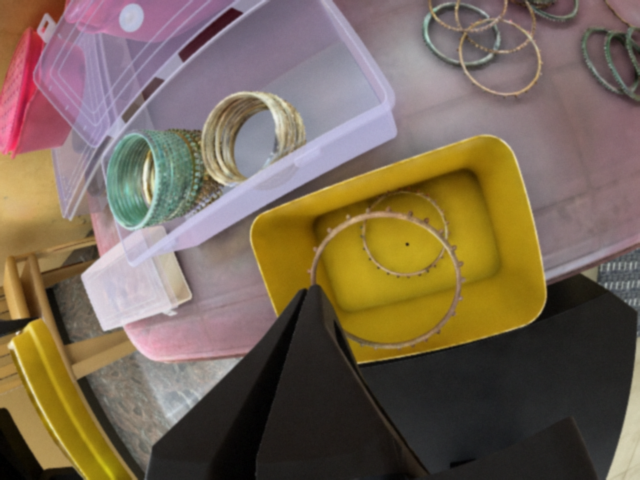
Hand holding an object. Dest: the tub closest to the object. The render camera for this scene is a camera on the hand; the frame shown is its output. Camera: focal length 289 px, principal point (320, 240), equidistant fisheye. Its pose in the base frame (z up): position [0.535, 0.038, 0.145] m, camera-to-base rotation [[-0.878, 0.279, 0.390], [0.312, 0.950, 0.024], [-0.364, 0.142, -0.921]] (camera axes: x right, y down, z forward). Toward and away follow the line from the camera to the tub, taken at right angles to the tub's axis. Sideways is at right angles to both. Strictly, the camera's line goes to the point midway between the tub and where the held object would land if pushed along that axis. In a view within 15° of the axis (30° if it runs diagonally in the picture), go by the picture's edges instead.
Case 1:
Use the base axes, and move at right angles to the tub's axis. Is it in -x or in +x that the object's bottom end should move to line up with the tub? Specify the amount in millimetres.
0.9 mm -x
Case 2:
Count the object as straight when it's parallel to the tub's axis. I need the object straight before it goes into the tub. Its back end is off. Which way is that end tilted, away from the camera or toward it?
Away from the camera.
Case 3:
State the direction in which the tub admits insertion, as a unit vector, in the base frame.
[0.00, 0.00, -1.00]
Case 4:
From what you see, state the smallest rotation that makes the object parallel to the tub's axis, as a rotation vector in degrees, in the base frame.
[11, 1, 0]
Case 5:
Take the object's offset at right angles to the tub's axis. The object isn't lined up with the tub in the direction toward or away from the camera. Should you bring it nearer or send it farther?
Nearer
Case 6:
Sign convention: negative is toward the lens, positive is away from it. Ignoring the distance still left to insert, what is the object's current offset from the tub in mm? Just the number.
1.7
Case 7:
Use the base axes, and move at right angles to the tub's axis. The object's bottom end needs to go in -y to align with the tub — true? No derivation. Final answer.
Yes
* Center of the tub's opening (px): (392, 268)
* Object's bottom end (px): (385, 285)
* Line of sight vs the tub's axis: 16°
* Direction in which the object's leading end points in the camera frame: [0.28, -0.31, 0.91]
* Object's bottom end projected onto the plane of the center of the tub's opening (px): (391, 272)
